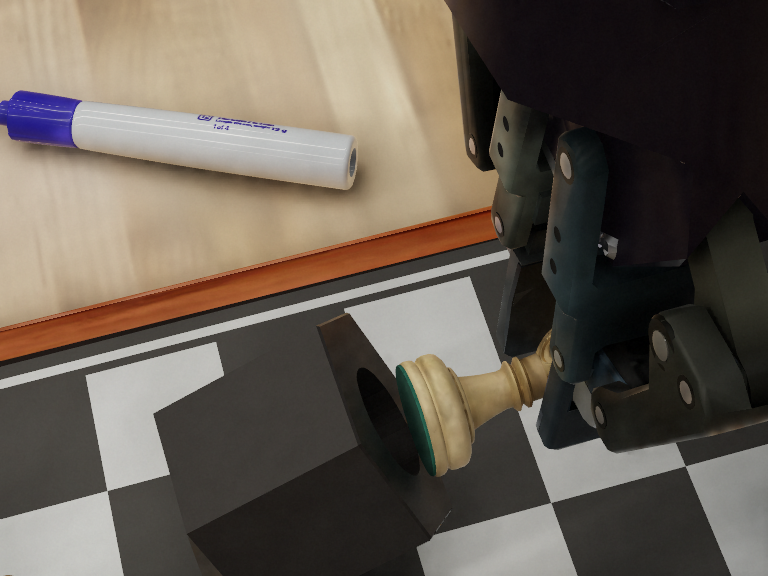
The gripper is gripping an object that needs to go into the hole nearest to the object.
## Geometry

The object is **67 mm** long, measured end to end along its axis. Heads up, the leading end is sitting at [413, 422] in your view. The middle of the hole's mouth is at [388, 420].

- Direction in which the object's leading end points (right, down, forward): [-0.94, 0.31, -0.12]
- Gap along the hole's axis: 5.7 mm
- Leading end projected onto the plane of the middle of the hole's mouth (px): [391, 433]

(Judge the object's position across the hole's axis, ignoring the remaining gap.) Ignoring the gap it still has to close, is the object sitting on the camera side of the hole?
Yes

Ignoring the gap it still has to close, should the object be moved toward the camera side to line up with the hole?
No

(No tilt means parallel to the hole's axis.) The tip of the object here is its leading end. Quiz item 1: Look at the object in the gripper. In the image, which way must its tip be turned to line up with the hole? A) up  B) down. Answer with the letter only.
B

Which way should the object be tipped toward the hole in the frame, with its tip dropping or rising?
dropping

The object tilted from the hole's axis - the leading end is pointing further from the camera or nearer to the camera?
Nearer
